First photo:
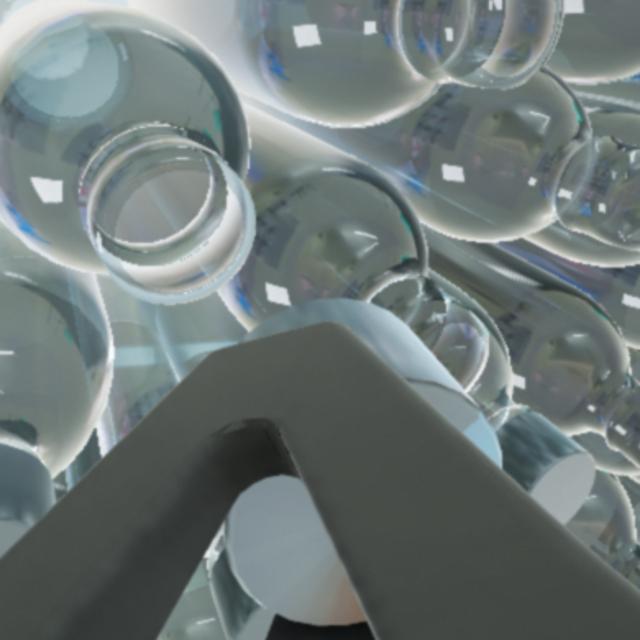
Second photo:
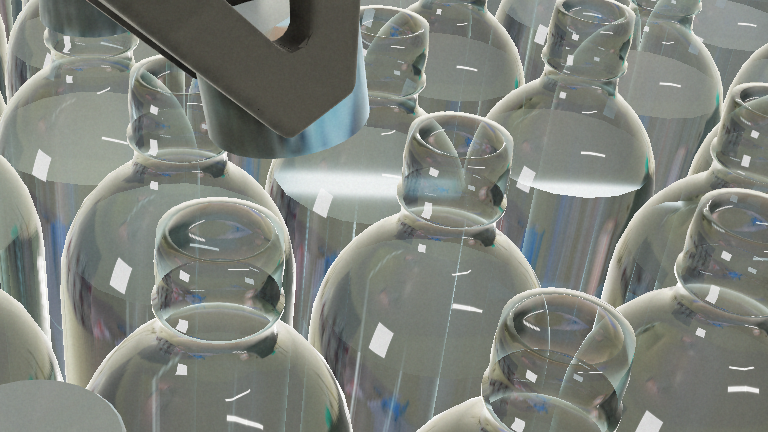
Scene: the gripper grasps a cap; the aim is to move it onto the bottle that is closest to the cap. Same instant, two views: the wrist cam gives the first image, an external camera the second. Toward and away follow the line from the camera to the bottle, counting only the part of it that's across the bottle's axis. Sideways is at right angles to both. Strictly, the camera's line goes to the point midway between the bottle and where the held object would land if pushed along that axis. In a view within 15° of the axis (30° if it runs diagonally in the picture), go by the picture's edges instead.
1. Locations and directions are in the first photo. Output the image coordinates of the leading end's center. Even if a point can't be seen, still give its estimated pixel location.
[322, 403]
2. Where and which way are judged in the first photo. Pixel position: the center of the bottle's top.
[181, 233]
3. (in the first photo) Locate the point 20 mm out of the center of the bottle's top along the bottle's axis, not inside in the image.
[222, 292]
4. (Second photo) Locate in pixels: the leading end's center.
[288, 118]
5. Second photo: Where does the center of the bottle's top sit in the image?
[220, 230]
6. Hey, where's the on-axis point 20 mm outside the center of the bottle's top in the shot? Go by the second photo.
[223, 139]
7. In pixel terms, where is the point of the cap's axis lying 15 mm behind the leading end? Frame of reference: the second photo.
[276, 37]
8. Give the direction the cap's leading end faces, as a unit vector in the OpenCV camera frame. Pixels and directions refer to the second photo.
[0.09, 0.84, 0.54]
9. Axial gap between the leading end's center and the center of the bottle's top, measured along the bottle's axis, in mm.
30 mm
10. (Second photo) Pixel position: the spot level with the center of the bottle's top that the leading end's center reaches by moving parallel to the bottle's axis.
[279, 262]
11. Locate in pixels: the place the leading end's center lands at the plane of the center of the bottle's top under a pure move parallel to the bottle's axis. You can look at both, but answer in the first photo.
[238, 291]
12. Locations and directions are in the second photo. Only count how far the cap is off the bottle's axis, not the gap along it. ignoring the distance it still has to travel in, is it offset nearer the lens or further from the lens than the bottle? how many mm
nearer the lens, 10 mm
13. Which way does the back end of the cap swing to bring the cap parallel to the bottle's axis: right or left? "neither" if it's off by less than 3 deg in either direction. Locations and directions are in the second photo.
right
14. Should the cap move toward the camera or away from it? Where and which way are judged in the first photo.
toward
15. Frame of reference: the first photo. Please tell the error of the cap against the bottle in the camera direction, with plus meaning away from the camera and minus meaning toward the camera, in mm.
+15 mm
